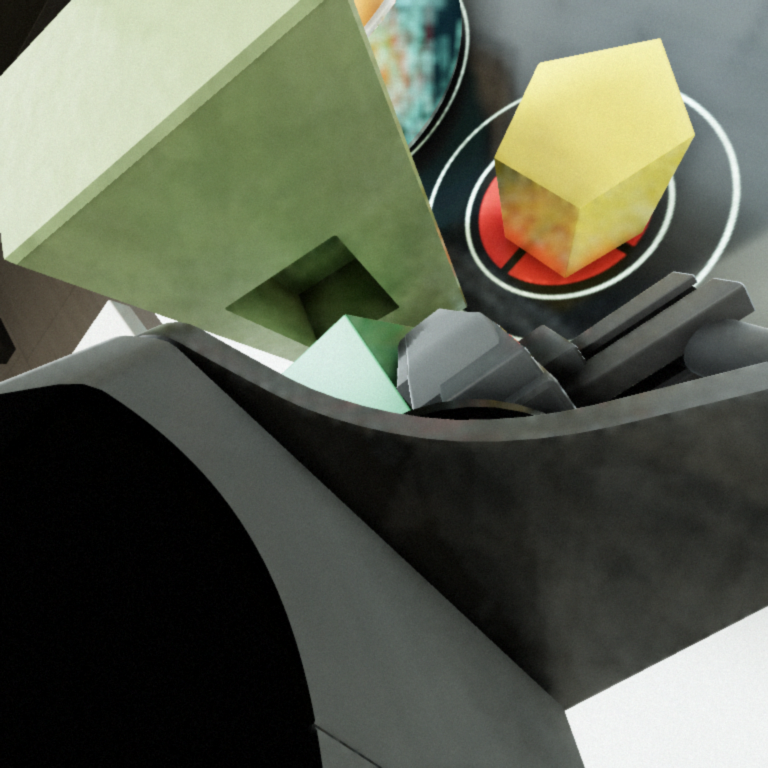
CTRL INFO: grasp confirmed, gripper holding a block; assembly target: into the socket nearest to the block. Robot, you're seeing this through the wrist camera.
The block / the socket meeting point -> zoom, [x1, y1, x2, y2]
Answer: [120, 140, 450, 470]
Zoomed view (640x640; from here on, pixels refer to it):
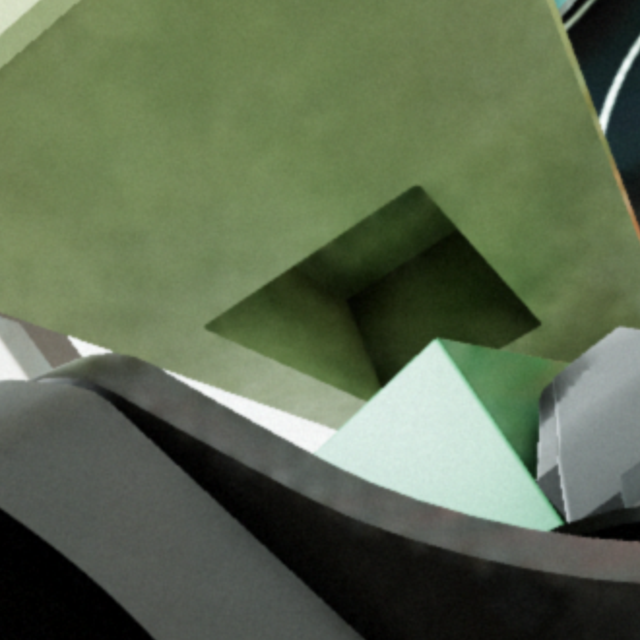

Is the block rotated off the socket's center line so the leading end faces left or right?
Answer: Left

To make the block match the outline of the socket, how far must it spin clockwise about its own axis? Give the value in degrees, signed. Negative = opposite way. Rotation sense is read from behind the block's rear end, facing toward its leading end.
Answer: 10

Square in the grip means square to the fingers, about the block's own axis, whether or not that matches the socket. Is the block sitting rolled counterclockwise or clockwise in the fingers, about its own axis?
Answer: Counterclockwise

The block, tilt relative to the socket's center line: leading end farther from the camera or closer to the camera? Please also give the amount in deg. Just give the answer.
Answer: Closer, 5°

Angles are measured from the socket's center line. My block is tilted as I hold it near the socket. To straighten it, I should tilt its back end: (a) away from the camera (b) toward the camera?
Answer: b

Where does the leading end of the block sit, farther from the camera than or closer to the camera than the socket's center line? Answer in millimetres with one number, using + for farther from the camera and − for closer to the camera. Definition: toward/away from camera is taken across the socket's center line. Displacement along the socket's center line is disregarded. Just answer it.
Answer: 0.3

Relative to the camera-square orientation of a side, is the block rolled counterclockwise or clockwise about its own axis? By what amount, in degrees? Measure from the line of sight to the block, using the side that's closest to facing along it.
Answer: Counterclockwise, 25°

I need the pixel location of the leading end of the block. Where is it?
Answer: (444, 418)

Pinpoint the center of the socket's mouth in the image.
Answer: (400, 325)

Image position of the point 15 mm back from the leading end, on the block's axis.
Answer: (511, 519)

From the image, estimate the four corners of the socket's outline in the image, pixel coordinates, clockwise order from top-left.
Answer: (200, 327), (417, 182), (542, 324), (390, 412)

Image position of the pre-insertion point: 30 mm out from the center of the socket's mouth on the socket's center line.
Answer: (489, 537)

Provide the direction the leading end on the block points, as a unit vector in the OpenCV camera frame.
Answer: [-0.55, -0.81, 0.18]

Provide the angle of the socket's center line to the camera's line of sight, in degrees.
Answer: 60°

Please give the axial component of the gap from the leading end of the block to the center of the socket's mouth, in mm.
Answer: 13.9 mm

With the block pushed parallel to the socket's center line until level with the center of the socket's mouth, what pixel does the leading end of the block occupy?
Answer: (405, 325)
